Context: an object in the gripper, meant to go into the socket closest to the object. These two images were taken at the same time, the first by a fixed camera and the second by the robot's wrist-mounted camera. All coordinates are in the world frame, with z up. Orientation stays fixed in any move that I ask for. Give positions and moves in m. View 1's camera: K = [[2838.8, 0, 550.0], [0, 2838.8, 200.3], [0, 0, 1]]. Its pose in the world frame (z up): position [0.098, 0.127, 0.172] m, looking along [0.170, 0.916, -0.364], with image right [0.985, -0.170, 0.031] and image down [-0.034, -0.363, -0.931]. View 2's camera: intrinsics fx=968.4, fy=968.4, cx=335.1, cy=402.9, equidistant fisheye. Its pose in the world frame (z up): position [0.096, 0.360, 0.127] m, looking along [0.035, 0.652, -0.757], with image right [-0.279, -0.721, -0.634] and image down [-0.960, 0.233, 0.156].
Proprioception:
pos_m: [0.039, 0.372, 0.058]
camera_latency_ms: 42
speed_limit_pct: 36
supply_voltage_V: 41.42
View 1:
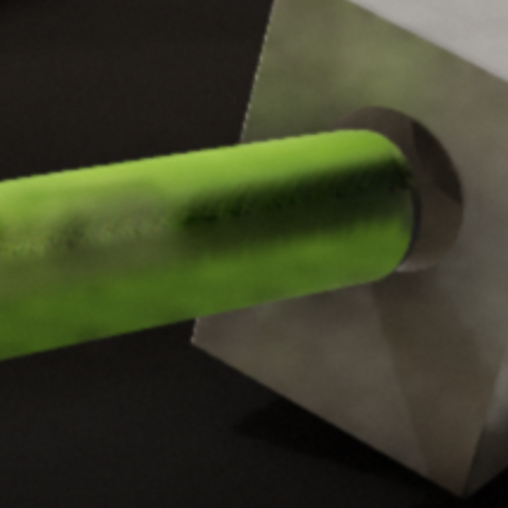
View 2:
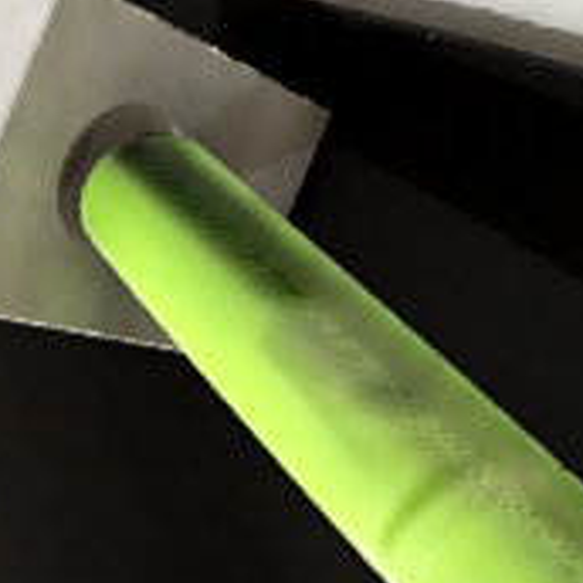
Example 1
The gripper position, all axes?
[0.039, 0.372, 0.058]
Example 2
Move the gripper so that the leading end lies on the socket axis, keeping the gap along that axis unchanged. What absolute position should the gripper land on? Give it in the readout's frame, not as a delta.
[0.040, 0.371, 0.059]
